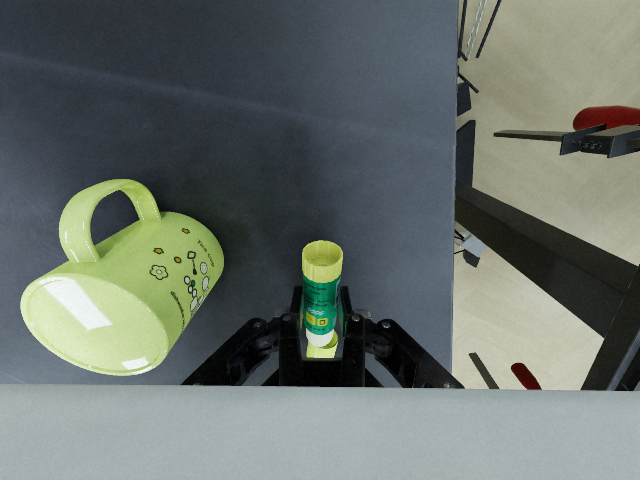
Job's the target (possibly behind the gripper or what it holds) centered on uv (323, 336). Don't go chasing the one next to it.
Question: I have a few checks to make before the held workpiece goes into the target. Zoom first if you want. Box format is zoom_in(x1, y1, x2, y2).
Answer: zoom_in(250, 230, 400, 380)
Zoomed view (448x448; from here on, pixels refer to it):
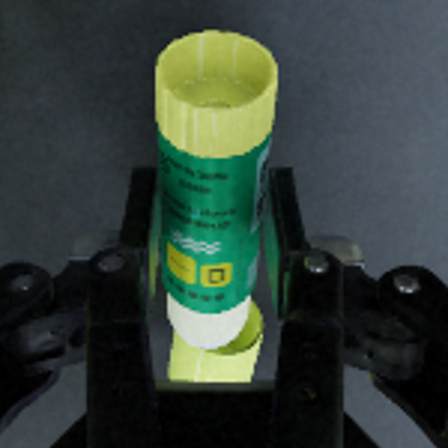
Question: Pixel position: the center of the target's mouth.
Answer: (220, 318)
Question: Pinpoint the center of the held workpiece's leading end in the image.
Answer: (207, 314)
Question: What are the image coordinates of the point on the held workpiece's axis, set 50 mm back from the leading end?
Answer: (211, 221)
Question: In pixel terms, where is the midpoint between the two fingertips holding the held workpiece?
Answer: (212, 195)
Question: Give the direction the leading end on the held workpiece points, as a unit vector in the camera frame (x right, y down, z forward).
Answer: [-0.02, 0.79, 0.61]
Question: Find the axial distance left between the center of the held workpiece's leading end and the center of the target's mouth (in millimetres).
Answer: 10 mm
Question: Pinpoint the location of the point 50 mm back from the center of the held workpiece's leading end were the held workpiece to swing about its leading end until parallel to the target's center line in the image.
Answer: (230, 197)
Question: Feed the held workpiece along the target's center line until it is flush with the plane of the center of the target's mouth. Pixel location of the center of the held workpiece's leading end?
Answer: (203, 335)
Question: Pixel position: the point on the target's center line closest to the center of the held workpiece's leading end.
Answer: (225, 297)
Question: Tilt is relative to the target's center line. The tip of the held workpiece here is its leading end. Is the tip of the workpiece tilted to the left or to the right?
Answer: The tip is tilted to the right.
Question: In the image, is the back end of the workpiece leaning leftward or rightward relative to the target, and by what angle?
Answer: Leftward, 4.8°
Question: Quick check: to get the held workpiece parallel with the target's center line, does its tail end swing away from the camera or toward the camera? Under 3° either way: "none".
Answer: away
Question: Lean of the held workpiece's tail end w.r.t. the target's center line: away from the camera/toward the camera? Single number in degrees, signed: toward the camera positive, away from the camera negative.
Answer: 12.7
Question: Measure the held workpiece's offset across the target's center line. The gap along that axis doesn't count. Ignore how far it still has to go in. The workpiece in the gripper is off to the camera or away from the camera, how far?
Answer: To the camera, 9 mm.
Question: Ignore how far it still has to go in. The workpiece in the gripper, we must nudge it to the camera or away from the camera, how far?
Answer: Away from the camera, 9 mm.
